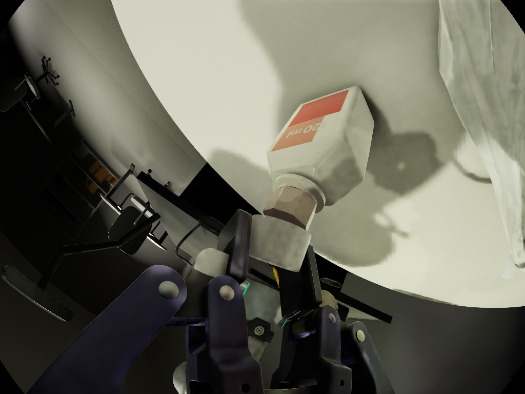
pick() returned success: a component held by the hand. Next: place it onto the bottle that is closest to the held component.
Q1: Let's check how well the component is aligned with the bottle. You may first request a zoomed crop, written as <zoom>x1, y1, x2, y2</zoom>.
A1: <zoom>230, 190, 340, 300</zoom>
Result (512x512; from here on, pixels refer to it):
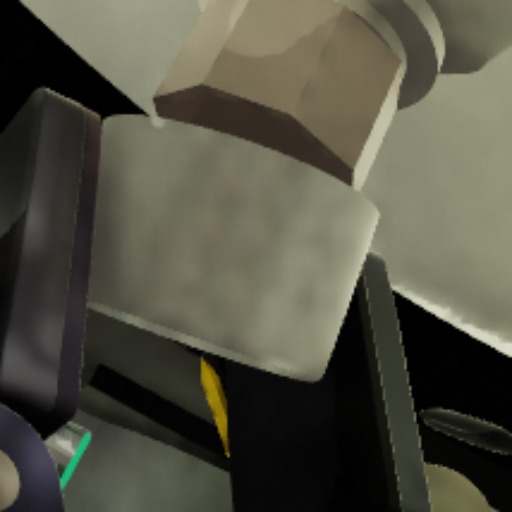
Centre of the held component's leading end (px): (239, 174)
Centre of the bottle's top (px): (252, 156)
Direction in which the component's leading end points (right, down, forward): [0.35, -0.89, 0.31]
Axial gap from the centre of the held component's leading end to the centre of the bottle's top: 3.9 mm
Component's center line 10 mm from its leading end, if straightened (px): (197, 255)
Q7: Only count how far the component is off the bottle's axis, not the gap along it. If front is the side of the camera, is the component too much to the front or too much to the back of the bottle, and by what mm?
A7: Too much to the front, 2.8 mm.
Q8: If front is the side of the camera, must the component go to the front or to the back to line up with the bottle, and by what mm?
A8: To the back, 2.8 mm.
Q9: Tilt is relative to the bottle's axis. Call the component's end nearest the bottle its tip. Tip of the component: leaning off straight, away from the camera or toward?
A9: Toward
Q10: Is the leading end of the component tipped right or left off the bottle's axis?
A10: Left
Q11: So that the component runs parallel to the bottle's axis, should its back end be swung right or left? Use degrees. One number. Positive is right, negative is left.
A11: -7
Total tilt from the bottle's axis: 14°
